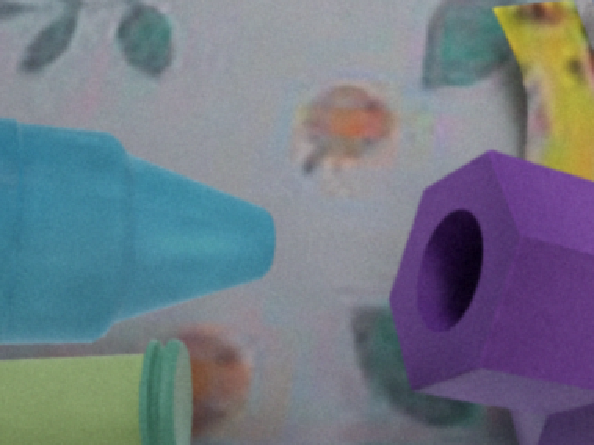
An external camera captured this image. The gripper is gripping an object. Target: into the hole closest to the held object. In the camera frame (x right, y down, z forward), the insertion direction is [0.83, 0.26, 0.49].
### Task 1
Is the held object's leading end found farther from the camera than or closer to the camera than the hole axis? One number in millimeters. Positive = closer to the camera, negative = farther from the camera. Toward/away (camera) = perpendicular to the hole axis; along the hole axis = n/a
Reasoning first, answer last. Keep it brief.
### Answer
Leading end at [266, 243], hole at [448, 270]
Gap along the axis ≈ 34.7 mm
Pushed straight in, it lands at [450, 286]
Its miss has a component of 5.3 px closer to the camera
Scale that way ≈ 2.73 px/mm
Offset = 5.3 / 2.73 = 1.9 mm
Final answer: +1.9
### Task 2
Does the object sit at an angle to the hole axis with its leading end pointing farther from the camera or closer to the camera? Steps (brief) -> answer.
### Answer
If it were straight, the object would be seen about 70° from end-on
It's seen about 73° from end-on
Its rear end leans 73 - 70 = 3° farther from the camera, so its leading end points closer to the camera
Final answer: closer
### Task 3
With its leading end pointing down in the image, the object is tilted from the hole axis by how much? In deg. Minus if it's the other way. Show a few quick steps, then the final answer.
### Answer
Leading end at [266, 243]
30 mm back along its center line: [69, 235]
If it were straight, that would be at [77, 199]
The difference has a component of 36.3 px down in the image
At about 6.83 px/mm, that's 36.3 / 6.83 = 5.3 mm
Its rear end leans asin(5.3 / 30) = 10° that way, so its leading end points up in the image
Final answer: -10
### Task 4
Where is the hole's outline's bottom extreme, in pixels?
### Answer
[434, 332]
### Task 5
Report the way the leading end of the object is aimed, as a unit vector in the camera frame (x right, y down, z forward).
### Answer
[0.88, 0.08, 0.47]
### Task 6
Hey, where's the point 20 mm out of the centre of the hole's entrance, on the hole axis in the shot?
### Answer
[347, 245]
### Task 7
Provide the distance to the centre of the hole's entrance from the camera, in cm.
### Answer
20.3 cm
